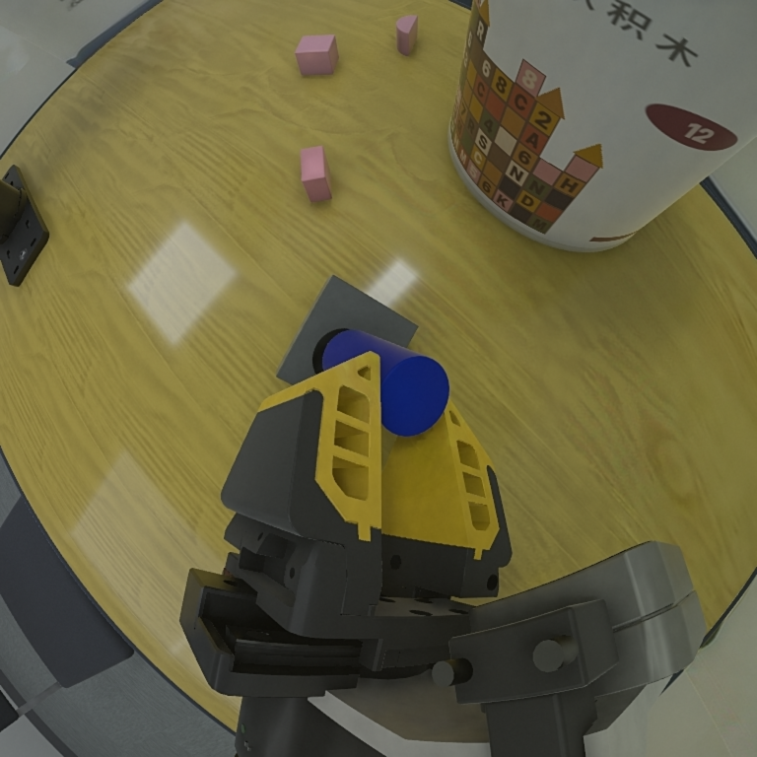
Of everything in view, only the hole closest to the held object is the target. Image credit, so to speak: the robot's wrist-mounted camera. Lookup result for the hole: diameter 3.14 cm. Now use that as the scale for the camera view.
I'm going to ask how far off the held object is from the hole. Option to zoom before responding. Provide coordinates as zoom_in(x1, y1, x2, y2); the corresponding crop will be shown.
zoom_in(250, 280, 420, 450)
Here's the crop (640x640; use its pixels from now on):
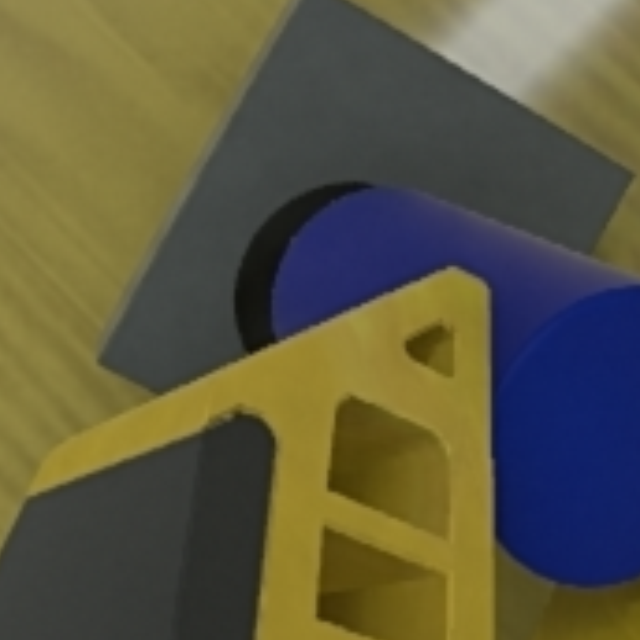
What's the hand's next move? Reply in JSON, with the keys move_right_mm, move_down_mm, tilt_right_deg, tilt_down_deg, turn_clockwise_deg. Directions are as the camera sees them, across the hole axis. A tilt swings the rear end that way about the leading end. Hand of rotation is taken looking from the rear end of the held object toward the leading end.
{"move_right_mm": -1.1, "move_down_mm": 1.6, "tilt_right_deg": -11, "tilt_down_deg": -7, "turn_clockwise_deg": 0}
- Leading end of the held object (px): (379, 299)
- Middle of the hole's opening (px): (352, 300)
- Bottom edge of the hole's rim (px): (354, 416)
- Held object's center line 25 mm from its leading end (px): (466, 350)
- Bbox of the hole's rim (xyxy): [235, 182, 467, 415]
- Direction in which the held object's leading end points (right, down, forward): [-0.44, -0.26, 0.86]
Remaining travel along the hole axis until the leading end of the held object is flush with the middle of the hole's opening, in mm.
Unclear from nearly end-on: probably 3 to 23 mm. A look from the side would help.
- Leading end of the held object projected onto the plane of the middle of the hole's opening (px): (360, 287)
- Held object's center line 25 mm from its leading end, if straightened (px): (422, 325)
